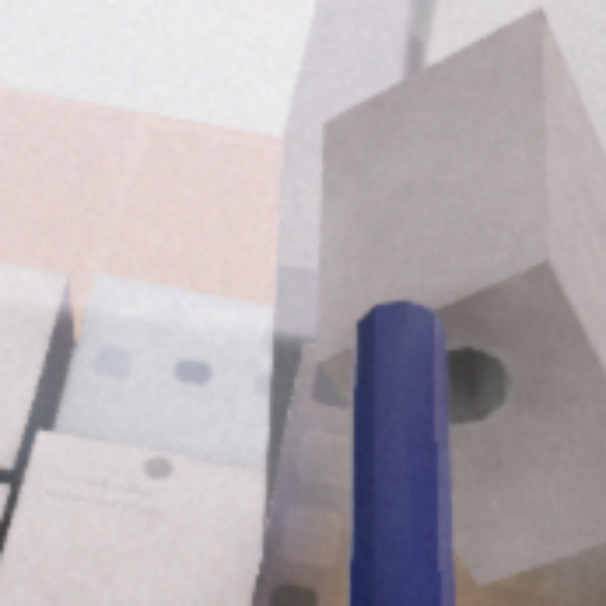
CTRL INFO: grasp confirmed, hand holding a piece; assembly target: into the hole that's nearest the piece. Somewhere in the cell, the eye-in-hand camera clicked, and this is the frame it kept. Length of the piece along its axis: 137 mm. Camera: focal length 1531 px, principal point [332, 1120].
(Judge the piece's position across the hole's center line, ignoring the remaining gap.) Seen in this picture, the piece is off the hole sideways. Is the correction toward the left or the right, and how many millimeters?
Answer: Toward the right, 5.6 mm

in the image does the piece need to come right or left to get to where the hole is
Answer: right

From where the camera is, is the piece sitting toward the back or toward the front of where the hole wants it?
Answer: front

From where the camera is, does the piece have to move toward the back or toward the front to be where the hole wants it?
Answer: back
